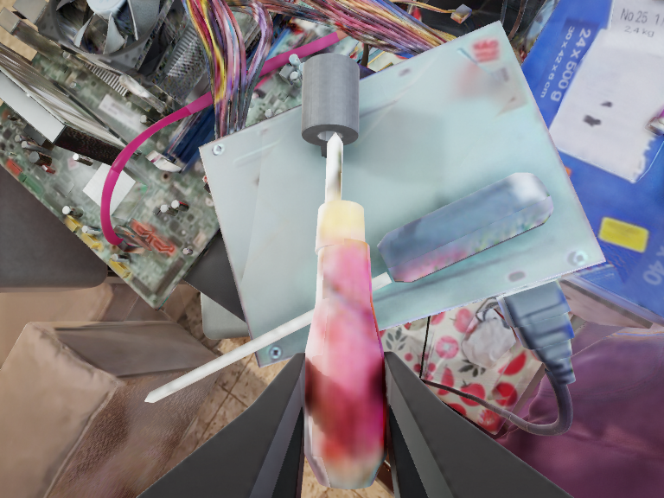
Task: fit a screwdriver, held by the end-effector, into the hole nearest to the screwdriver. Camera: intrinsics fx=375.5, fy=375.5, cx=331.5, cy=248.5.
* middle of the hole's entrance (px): x=330, y=136
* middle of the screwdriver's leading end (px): x=335, y=131
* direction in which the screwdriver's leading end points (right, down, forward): [0.03, -0.94, 0.34]
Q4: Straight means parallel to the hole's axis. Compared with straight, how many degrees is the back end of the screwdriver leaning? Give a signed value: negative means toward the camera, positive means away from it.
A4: -14°
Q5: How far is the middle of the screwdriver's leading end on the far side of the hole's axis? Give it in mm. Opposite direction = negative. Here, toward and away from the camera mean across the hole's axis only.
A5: -9.2
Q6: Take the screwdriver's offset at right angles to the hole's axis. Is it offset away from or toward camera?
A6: Toward
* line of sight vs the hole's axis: 68 degrees
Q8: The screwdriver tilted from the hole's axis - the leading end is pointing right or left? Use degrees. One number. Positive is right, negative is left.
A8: +1
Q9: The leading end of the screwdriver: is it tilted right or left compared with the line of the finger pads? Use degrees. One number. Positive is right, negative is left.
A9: +2
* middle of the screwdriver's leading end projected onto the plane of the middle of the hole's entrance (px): x=335, y=126
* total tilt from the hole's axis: 14 degrees
